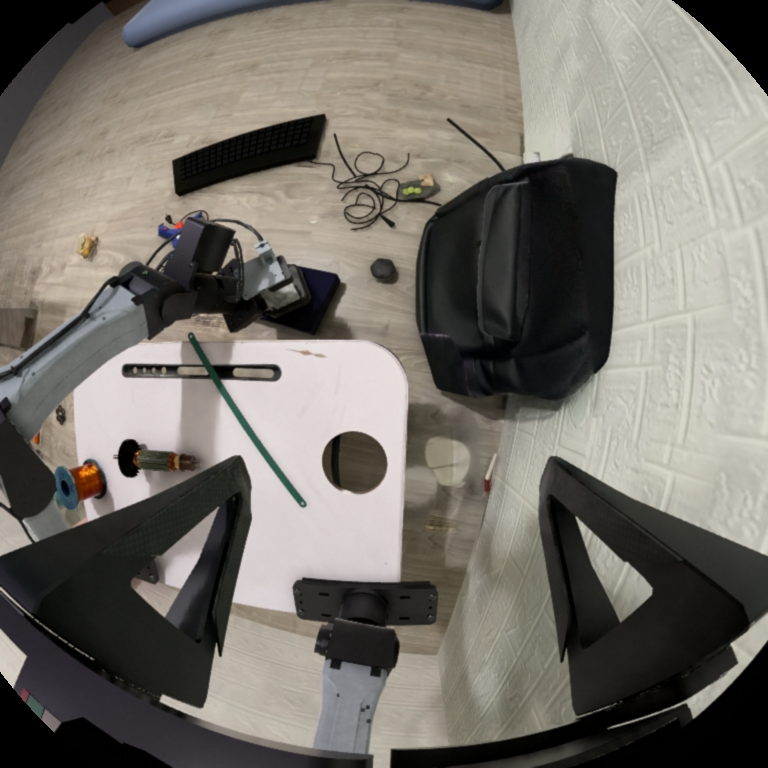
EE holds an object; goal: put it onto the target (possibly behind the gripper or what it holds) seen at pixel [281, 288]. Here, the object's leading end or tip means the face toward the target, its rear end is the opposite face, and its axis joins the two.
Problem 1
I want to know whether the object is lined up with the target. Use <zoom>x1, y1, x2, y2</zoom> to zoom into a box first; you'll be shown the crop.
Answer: <zoom>200, 230, 330, 360</zoom>
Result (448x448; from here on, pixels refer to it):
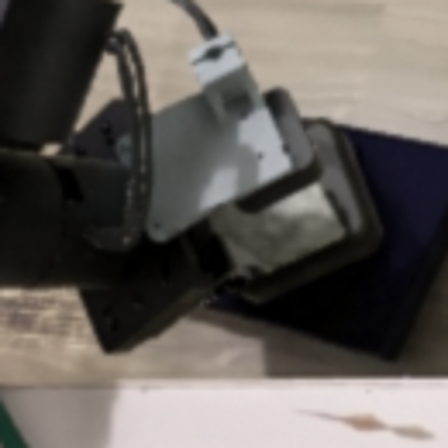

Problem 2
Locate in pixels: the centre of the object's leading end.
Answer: (239, 236)

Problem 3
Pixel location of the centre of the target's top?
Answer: (281, 201)

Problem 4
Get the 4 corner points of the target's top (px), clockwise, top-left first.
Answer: (196, 172), (329, 110), (372, 234), (235, 295)

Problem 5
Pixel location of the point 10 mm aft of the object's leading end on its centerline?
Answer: (238, 229)

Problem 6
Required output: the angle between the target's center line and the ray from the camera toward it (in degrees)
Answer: 25.4

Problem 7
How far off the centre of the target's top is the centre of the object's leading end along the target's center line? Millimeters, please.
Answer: Hard to tell from this far: probably 0 to 51 mm. A closer look would settle it.

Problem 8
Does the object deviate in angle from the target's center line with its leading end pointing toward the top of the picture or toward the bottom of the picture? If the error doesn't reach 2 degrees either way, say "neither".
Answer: down

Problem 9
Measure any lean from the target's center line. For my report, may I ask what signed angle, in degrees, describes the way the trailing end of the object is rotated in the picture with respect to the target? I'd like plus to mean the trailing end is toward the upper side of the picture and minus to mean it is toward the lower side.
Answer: +6.8°

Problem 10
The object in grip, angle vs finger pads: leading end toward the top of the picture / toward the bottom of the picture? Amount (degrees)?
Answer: Can't tell exactly from this view: probably between 32.0 degrees up and 14.0 degrees down. A closer look or another angle would help.

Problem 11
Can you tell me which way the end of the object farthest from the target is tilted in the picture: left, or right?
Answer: Right

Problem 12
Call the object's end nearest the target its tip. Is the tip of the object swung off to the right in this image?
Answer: No.

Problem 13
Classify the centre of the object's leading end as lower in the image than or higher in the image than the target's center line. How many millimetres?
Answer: 27 mm lower
